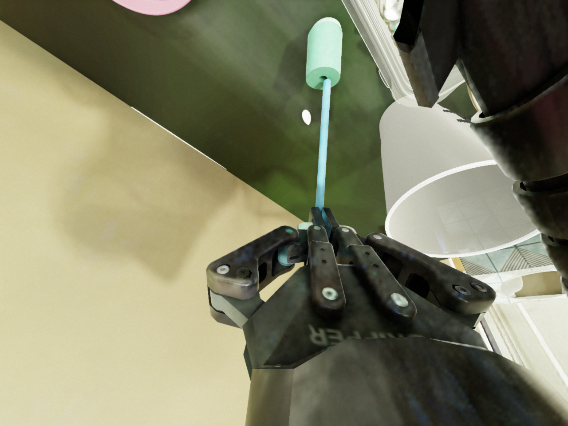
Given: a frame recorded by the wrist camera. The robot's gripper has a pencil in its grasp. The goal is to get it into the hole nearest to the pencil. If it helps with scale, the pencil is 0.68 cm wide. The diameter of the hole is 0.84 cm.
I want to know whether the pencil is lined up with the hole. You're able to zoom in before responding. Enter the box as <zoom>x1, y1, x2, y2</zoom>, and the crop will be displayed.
<zoom>270, 50, 370, 150</zoom>
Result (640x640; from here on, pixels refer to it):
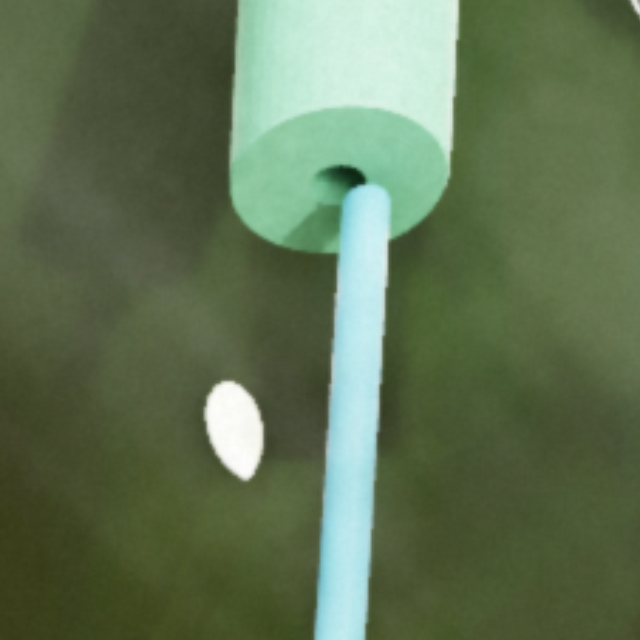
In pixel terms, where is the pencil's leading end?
[366, 198]
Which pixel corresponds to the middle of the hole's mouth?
[337, 185]
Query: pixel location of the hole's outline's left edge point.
[308, 187]
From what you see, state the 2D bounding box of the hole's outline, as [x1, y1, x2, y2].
[308, 165, 367, 205]
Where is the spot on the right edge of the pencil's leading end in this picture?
[390, 196]
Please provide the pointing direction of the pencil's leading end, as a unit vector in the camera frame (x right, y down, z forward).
[0.08, -0.99, 0.10]
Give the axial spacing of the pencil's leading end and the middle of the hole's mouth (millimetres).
2.1 mm
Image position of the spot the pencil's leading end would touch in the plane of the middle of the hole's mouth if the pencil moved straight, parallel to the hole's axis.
[367, 183]
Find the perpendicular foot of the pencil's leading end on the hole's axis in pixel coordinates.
[336, 200]
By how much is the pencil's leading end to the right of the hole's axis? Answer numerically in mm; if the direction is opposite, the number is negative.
4.2
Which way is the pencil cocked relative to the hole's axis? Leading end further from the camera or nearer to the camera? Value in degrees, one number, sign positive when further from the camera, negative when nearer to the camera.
6
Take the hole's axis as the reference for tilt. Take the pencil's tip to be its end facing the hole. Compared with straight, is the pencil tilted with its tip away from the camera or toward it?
It's tilted with its tip away from the camera.
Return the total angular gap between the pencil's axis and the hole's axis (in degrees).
6 deg
